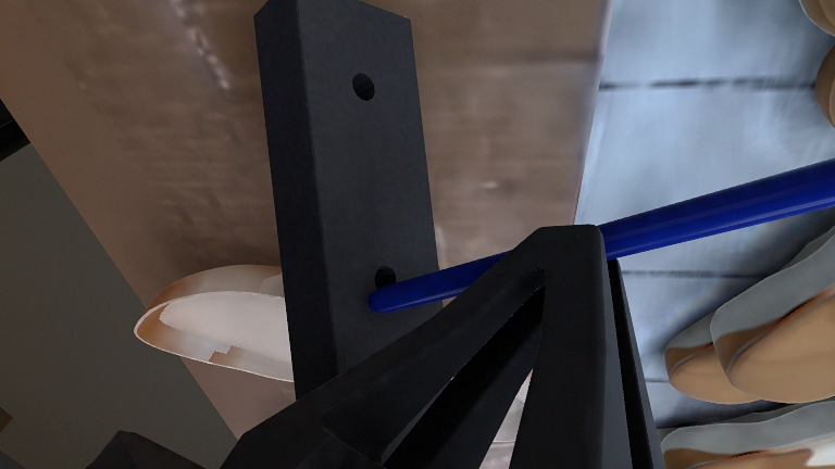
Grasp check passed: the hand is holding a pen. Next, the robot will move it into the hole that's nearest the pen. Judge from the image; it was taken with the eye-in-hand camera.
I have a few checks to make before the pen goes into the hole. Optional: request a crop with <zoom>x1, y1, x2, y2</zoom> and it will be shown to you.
<zoom>310, 240, 450, 380</zoom>
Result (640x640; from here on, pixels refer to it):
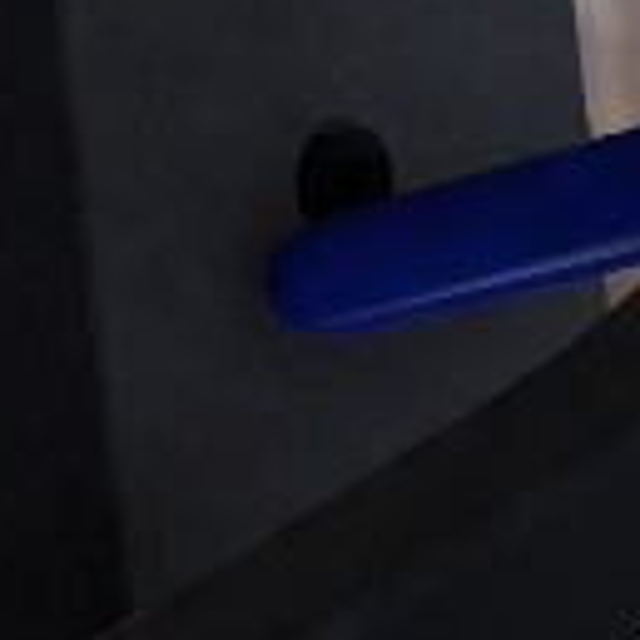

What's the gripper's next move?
Swing the pen's back end 12° toward the bottom of the picture and 10° toward the viewer, pivoting on its leading end. Shift the pen 7.0 mm toward the top of the picture and 6.6 mm away from the viewer. Then guide it straight in.
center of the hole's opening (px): x=345, y=181
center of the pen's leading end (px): x=296, y=285
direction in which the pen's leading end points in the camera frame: [-0.79, 0.28, 0.55]
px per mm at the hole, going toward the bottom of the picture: 14.5
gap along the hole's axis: 3.2 mm
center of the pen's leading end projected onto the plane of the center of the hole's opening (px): x=266, y=284
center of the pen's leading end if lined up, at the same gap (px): x=375, y=180
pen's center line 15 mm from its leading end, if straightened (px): x=451, y=292
